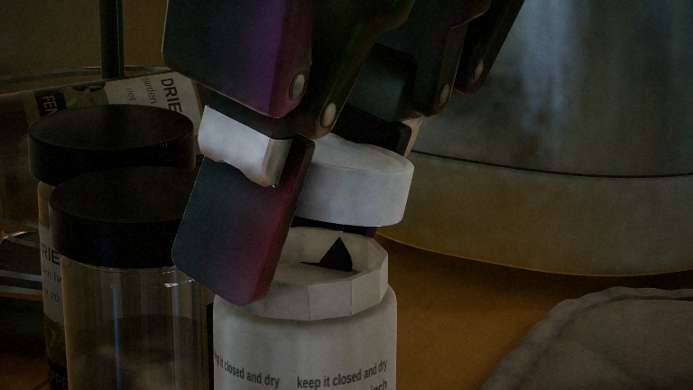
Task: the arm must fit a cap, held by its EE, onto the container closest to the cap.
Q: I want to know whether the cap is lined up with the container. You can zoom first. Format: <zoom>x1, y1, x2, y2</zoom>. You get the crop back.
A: <zoom>150, 30, 510, 390</zoom>
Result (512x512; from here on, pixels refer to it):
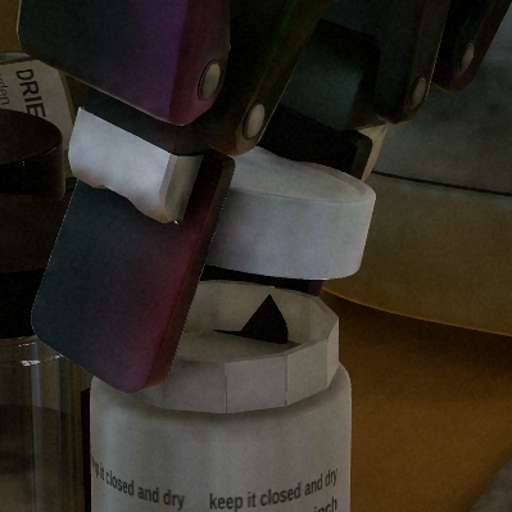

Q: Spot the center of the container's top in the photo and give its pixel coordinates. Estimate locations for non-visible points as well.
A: [220, 319]

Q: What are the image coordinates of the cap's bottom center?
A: [224, 239]

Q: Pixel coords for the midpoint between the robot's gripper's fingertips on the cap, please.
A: [169, 350]

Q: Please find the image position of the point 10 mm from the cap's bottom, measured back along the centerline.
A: [238, 175]

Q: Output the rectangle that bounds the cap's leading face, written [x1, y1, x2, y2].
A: [89, 201, 358, 280]

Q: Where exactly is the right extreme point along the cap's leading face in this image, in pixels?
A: [359, 267]

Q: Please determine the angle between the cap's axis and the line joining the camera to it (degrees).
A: 78°

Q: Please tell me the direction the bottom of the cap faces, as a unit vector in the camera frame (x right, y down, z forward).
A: [-0.21, 0.96, 0.19]

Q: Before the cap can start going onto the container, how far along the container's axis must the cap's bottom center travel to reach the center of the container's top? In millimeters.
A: 13.1 mm

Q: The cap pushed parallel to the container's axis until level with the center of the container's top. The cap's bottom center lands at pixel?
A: [225, 321]

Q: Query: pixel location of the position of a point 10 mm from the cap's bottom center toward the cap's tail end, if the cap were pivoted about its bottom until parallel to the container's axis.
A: [224, 176]

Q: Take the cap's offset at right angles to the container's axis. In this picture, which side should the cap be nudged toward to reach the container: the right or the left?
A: It should be nudged toward the left.

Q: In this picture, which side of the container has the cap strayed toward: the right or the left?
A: It has strayed toward the right.

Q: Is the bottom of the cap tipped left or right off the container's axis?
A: Left

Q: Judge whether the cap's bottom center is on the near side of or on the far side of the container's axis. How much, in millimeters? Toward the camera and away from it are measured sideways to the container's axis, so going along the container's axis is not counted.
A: Near side, 0.5 mm

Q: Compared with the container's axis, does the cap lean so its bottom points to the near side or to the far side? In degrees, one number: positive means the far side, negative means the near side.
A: -7

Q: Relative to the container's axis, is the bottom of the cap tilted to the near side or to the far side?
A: Near side

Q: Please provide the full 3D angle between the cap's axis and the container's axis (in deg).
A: 14°
